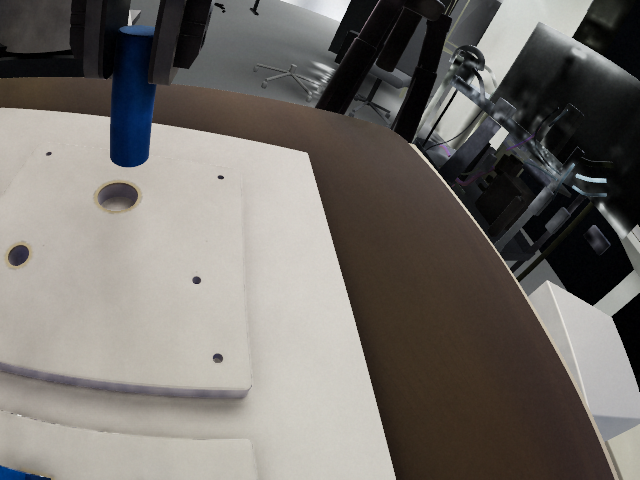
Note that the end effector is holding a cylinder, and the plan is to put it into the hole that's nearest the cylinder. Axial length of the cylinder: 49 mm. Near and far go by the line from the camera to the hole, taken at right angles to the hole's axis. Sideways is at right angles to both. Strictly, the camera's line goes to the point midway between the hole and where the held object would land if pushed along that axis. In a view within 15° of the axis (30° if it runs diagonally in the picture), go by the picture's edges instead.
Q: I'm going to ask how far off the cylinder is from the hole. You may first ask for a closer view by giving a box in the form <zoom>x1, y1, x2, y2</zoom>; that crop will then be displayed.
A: <zoom>0, 20, 270, 290</zoom>
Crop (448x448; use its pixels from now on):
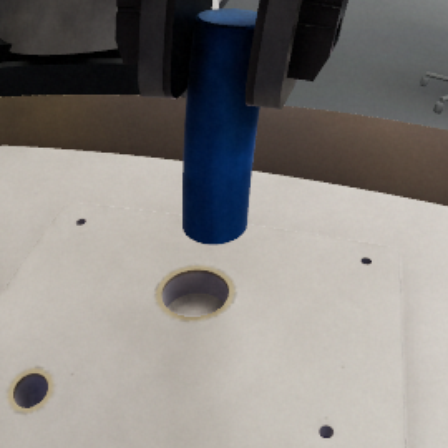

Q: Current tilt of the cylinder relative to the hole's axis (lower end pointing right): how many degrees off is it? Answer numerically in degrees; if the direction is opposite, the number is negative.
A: 1
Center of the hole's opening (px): (195, 291)
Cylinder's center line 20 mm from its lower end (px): (218, 149)
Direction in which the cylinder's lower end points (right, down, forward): [-0.36, 0.67, 0.65]
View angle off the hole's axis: 49°
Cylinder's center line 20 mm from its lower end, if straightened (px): (219, 149)
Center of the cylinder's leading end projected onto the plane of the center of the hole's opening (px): (213, 292)
